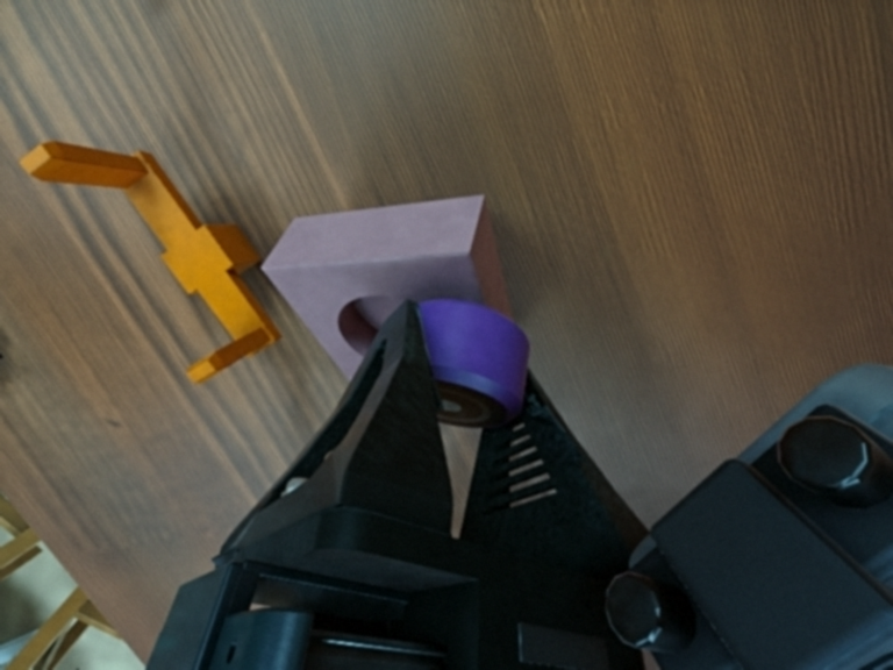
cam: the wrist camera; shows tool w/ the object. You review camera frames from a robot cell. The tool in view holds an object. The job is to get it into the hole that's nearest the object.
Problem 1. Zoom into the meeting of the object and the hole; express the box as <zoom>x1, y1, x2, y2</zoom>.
<zoom>270, 120, 820, 670</zoom>
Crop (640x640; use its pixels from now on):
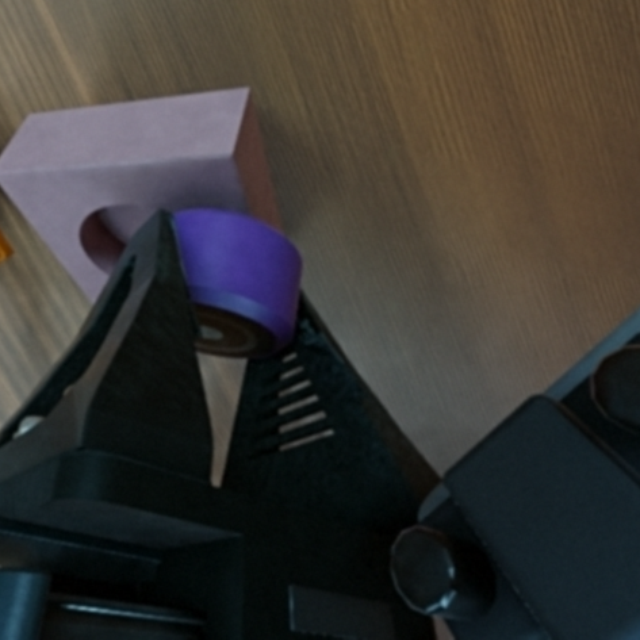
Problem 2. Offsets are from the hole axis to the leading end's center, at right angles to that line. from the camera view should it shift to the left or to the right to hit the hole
to the left
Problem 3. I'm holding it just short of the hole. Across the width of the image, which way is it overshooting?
To the right.
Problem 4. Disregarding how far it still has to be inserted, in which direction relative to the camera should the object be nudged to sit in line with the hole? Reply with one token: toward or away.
away
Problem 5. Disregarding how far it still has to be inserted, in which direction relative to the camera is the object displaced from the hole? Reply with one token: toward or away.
toward
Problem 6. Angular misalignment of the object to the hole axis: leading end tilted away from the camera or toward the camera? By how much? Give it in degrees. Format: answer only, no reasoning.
Toward, 9°
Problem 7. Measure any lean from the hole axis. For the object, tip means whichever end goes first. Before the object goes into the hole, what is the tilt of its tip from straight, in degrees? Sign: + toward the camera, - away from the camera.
+9°
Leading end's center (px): (225, 247)
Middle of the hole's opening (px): (149, 254)
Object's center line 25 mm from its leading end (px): (208, 325)
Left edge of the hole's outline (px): (78, 234)
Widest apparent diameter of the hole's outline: 147 px
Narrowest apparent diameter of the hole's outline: 82 px
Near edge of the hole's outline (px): (157, 209)
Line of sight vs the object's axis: 61°
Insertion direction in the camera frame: [0.21, -0.78, 0.60]
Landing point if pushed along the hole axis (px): (227, 239)
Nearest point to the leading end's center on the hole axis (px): (146, 262)
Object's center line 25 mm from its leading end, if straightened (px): (208, 320)
